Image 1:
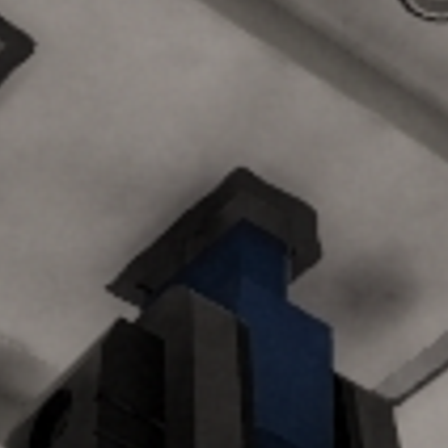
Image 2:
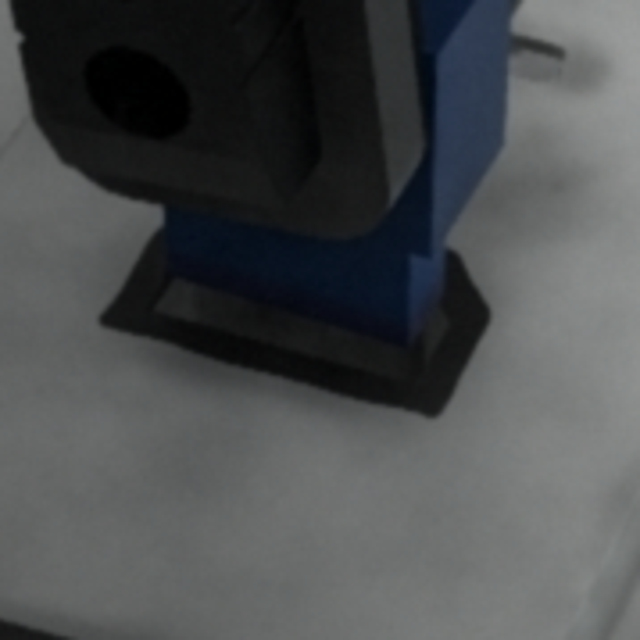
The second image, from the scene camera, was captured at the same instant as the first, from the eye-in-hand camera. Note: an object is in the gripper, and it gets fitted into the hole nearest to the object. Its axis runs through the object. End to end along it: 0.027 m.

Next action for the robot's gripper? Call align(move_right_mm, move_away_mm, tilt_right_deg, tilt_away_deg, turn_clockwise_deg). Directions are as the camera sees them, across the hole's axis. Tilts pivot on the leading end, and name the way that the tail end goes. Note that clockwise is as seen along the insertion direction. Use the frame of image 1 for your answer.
align(0.2, 0.2, 0, -2, 0)
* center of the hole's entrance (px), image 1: (223,261)
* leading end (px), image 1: (220,276)
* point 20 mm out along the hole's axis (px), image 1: (217,411)
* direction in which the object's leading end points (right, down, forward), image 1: [0.02, -0.62, 0.79]
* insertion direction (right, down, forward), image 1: [0.02, -0.59, 0.81]
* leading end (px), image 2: (312,273)
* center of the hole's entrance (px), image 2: (315,297)
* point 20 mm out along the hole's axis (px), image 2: (306,61)
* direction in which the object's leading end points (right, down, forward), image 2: [-0.11, 0.75, 0.66]
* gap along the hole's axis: 2.3 mm
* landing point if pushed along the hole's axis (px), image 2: (313,299)
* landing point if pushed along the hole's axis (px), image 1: (221,260)
